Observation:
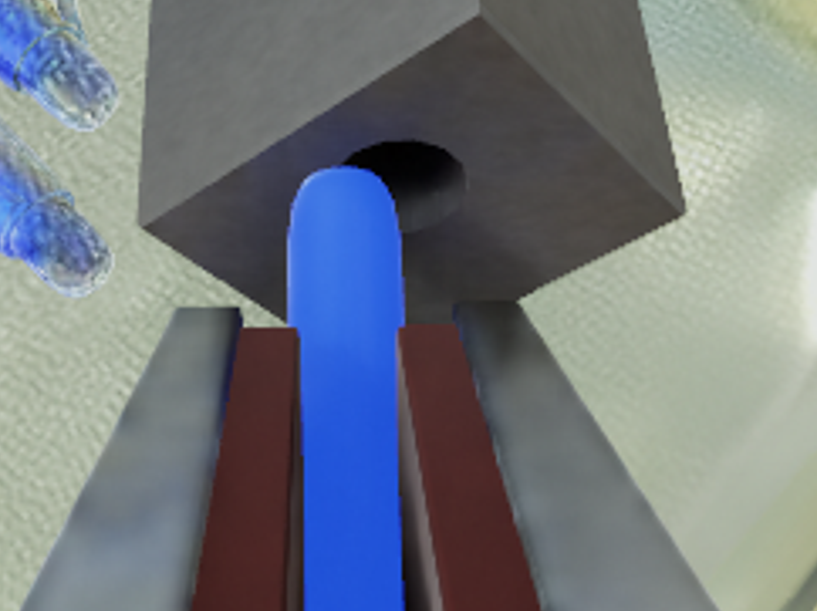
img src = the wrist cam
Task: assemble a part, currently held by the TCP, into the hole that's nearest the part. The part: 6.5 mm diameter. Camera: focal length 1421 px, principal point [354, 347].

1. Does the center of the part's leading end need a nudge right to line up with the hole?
Yes
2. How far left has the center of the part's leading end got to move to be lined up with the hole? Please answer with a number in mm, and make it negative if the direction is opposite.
-3.3
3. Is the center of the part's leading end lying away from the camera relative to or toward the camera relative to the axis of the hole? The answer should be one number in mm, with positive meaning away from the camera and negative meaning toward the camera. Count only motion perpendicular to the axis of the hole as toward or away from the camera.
-3.6
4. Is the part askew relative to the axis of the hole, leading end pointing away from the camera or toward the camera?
Toward
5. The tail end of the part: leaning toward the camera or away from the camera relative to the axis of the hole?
Away
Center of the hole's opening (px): [398, 188]
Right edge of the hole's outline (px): [468, 184]
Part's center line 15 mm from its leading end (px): [348, 420]
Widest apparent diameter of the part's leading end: 98 px
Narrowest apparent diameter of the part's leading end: 49 px
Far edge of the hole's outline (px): [400, 233]
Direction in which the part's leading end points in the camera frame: [-0.03, -0.92, 0.40]
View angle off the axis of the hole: 48 degrees
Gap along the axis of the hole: 2.3 mm
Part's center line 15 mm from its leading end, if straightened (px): [352, 392]
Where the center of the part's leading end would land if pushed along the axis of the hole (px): [341, 151]
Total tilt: 12 degrees
